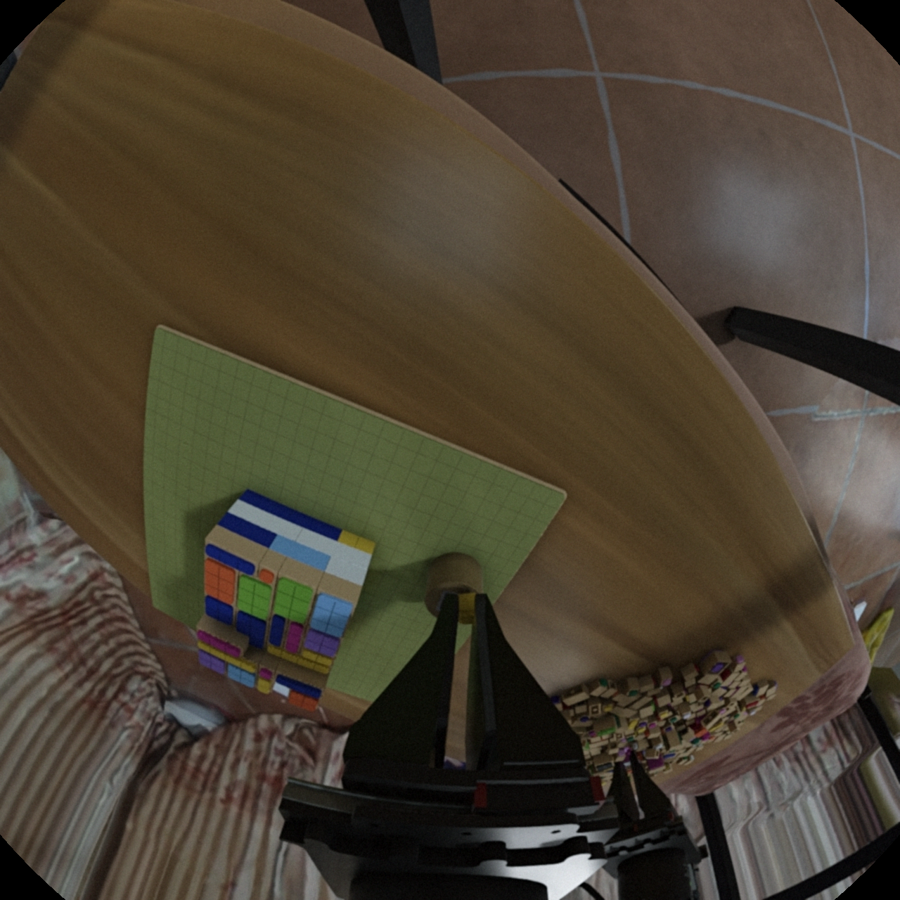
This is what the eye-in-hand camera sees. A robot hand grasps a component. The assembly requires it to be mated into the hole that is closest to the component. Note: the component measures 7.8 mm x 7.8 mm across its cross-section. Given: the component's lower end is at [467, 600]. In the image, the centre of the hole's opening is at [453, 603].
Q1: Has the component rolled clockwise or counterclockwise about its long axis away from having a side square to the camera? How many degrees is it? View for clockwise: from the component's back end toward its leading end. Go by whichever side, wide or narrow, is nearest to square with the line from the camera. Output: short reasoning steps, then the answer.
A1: Across its leading end, its midline runs from [458, 601] to [477, 599]
Square to the camera, that would run from [458, 599] to [477, 600]
So it's rolled about 10° counterclockwise
=> counterclockwise, 10°
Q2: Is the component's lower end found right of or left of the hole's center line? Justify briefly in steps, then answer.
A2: Leading end at [467, 600], hole at [453, 603]
Gap along the axis ≈ 2.2 mm
Pushed straight in, it lands at [467, 596]
Its miss has a component of 13.8 px right
Scale that way ≈ 2.38 px/mm
Offset = 13.8 / 2.38 = 5.8 mm
=> right
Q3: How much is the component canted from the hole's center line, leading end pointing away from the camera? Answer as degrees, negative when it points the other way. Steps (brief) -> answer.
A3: If it were straight, the component would be seen about 45° from end-on
It's seen about 45° from end-on
Its back end leans 45 - 45 = 0°
=> 0
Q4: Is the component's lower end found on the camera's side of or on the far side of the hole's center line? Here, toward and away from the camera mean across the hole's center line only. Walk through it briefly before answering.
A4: Leading end at [467, 600], hole at [453, 603]
Gap along the axis ≈ 2.2 mm
Pushed straight in, it lands at [467, 596]
Its miss has a component of 7.5 px towards the camera
Scale that way ≈ 1.64 px/mm
Offset = 7.5 / 1.64 = 4.6 mm
=> camera's side
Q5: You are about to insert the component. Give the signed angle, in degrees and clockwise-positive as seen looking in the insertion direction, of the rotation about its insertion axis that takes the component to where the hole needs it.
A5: +26°
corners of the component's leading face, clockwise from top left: [456, 594], [475, 592], [478, 605], [460, 607]
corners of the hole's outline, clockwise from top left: [445, 592], [469, 598], [462, 613], [439, 608]
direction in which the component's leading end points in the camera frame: [0.05, -0.41, 0.91]
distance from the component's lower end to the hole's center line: 7.4 mm
